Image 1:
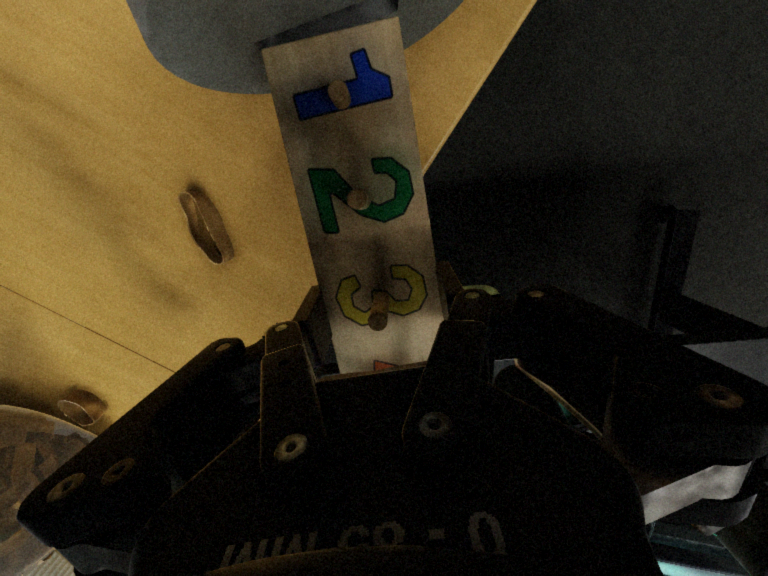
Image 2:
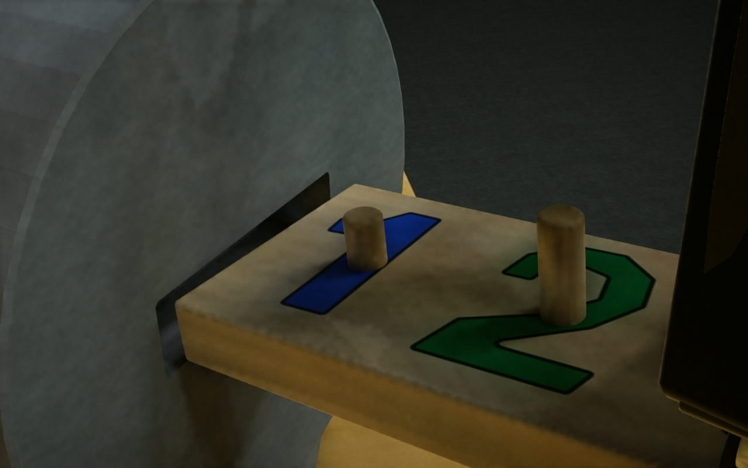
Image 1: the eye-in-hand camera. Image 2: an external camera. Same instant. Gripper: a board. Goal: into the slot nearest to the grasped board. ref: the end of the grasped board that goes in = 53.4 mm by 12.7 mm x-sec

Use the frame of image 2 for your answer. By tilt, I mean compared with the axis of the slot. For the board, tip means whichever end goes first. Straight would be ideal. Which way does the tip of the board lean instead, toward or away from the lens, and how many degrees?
Away from the lens, 8°
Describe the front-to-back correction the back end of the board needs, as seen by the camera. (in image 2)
Leaning away from the camera
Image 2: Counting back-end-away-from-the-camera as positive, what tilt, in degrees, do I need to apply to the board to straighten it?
8 degrees
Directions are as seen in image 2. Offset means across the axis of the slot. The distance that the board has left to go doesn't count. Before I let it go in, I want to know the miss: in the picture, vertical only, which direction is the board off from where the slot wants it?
Up
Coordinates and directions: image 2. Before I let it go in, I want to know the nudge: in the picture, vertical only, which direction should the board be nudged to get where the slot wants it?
Down
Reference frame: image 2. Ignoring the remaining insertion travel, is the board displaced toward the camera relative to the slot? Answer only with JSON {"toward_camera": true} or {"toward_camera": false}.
{"toward_camera": true}
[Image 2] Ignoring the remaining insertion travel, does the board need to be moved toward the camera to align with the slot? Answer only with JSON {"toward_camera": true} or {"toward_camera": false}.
{"toward_camera": false}
